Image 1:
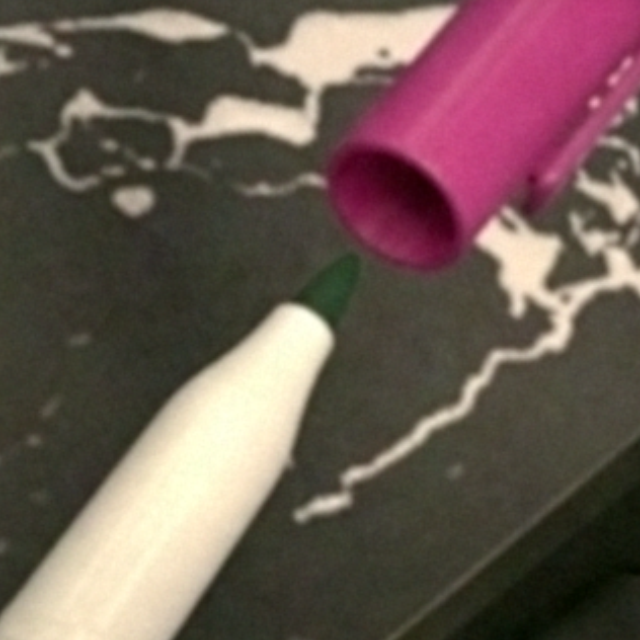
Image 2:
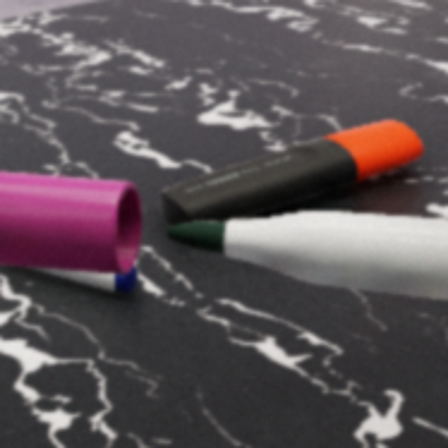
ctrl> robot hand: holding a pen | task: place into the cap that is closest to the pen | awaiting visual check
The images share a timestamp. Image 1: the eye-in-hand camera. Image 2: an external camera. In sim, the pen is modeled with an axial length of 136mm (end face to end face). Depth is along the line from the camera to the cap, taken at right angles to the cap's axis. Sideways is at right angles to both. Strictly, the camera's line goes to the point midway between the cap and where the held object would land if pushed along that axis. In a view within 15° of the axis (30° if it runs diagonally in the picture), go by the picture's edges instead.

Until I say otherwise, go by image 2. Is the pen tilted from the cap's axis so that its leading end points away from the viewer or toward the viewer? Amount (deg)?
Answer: toward, 4 deg

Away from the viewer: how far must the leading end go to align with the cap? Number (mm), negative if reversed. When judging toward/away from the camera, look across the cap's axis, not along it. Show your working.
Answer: Image 2: leading end at (167, 232), cap at (128, 228)
Image 1: leading end at (357, 253), cap at (394, 208)
Let g be the gap along the axis, d the offset away from image 2's camera, and s the offset downward in image 2
s ≈ 0.1 mm
In image 2 it looks 4.4 mm out along the axis: 0.96 g + 0.29 d = 4.4
In image 1 it looks 0.1 mm across the axis (right is positive): 0.95 d - 0.31 s = 0.1
Solving: g = 4.5 mm, d = 0.1 mm
Answer: -0.1
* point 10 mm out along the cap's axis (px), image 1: (311, 305)
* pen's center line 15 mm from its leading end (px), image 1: (236, 421)
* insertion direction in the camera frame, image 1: [0.47, -0.61, 0.64]
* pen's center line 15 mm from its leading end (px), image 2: (300, 245)
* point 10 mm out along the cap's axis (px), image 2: (213, 235)
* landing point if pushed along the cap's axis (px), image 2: (128, 229)
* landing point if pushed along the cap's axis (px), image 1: (394, 210)

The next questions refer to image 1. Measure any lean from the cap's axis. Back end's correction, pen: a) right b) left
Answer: b

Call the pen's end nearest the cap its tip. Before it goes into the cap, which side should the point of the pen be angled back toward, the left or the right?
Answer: It should be angled back toward the right.
